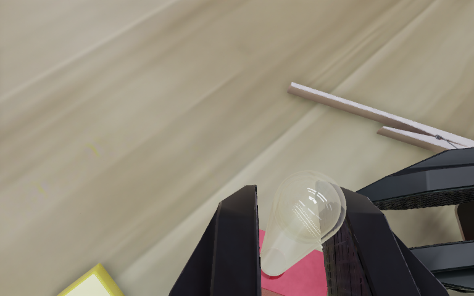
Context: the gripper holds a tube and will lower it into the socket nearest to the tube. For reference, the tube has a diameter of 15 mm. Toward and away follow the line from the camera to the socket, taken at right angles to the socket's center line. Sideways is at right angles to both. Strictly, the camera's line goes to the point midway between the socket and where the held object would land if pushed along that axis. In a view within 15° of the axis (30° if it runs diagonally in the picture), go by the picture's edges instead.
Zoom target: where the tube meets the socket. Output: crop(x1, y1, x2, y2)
crop(210, 176, 330, 296)
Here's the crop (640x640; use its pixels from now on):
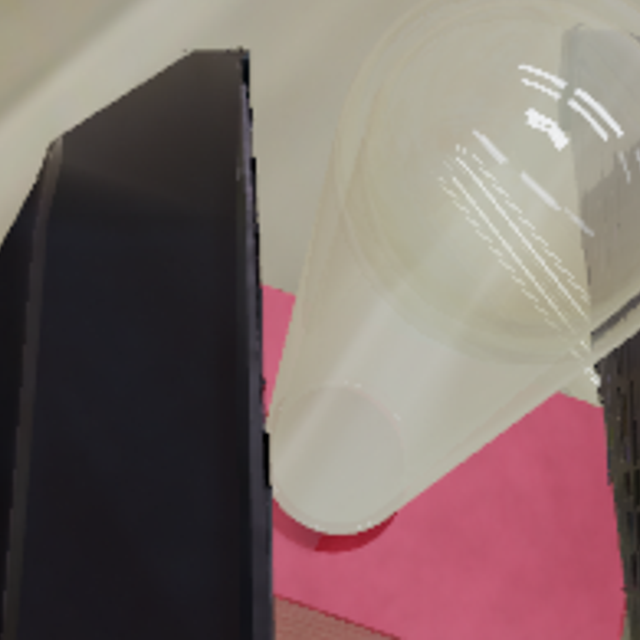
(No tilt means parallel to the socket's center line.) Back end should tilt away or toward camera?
away
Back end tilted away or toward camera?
toward
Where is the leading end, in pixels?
(337, 454)
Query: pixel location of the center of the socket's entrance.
(328, 467)
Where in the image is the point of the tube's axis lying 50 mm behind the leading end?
(368, 407)
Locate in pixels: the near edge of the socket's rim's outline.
(257, 503)
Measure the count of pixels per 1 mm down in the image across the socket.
10.5
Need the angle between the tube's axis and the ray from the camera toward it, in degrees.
5°
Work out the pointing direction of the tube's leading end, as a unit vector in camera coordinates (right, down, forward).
[0.04, 0.33, 0.94]
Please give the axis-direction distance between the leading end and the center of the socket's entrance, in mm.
4.4 mm
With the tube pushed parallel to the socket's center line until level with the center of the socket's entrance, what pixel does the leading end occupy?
(325, 460)
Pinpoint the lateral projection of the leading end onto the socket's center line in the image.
(340, 461)
